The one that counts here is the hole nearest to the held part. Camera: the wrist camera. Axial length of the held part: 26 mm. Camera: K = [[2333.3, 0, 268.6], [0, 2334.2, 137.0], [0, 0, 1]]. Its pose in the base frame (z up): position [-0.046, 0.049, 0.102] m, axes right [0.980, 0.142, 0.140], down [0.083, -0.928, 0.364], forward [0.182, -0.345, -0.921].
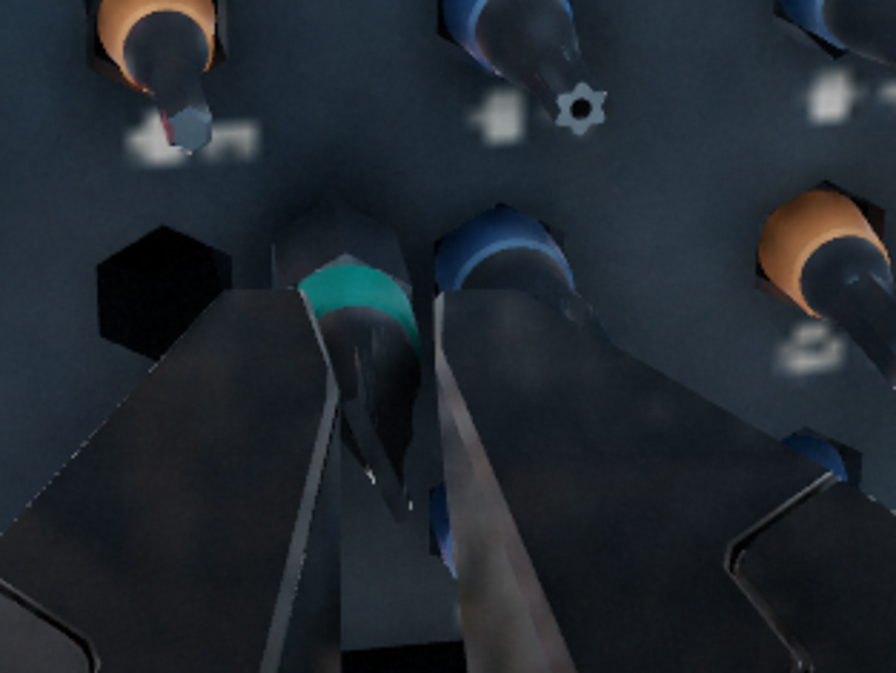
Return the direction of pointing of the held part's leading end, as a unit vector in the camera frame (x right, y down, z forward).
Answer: [-0.05, -0.27, 0.96]
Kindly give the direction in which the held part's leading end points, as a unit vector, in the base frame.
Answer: [0.10, -0.09, -0.99]
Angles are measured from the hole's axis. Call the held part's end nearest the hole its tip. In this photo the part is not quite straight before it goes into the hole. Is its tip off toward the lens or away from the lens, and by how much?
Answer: Away from the lens, 7°
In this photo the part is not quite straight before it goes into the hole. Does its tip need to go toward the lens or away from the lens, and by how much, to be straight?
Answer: Toward the lens, 7°
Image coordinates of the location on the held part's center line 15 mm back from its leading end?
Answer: [356, 367]
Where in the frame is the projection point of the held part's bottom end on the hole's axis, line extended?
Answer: [168, 308]
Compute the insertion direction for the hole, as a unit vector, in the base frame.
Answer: [0.00, 0.00, -1.00]
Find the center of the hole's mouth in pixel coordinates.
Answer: [165, 295]
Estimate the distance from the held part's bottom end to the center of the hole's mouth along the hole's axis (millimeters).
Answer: 1.6
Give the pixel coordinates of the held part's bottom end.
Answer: [332, 262]
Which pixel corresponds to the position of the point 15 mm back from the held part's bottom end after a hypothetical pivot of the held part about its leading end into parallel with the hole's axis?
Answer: [386, 396]
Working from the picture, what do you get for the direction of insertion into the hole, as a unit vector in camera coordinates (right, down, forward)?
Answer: [-0.14, -0.36, 0.92]
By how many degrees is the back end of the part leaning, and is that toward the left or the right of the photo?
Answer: 3°, toward the left.
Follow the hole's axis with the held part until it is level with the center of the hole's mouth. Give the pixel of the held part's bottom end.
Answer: [327, 249]
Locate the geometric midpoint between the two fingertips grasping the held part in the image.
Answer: [356, 425]
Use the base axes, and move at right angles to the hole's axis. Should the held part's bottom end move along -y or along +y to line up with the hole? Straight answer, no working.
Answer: -y
